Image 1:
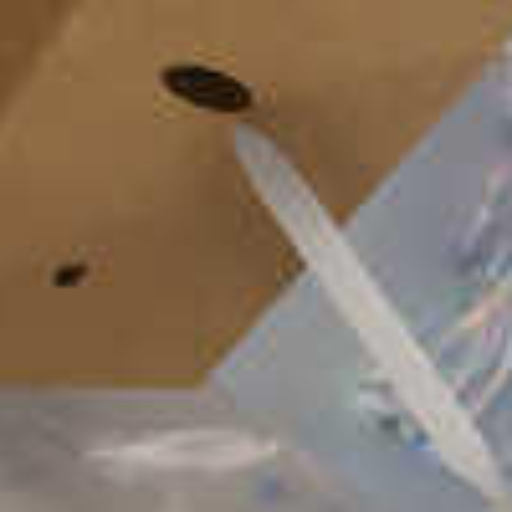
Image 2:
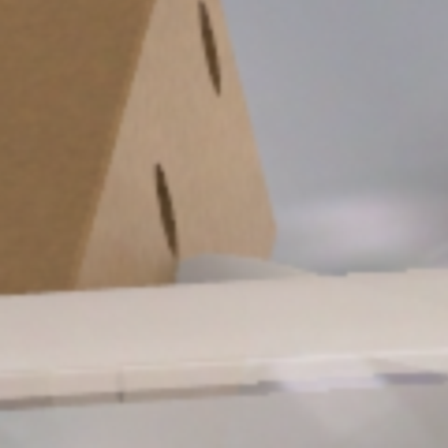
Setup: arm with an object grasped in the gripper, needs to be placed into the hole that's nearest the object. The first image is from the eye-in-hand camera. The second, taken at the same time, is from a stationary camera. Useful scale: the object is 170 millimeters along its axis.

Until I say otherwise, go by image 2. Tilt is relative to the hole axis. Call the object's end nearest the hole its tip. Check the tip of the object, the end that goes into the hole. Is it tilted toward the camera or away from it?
Toward the camera

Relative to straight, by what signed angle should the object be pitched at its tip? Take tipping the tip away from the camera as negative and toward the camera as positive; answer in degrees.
-6°

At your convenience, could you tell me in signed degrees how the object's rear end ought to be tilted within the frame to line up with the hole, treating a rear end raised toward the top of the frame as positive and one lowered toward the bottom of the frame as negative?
+16°

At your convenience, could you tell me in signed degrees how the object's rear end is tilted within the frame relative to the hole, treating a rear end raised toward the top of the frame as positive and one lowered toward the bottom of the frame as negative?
-16°

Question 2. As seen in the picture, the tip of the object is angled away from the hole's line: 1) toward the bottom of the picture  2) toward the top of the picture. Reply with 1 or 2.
2

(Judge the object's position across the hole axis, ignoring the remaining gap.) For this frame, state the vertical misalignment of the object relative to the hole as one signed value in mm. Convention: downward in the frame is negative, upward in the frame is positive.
-5.1 mm

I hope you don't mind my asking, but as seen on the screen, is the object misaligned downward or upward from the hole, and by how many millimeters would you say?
Downward, 5.1 mm

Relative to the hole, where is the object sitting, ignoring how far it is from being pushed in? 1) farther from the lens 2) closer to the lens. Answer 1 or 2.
1

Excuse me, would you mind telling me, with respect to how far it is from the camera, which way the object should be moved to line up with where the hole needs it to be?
Nearer the camera
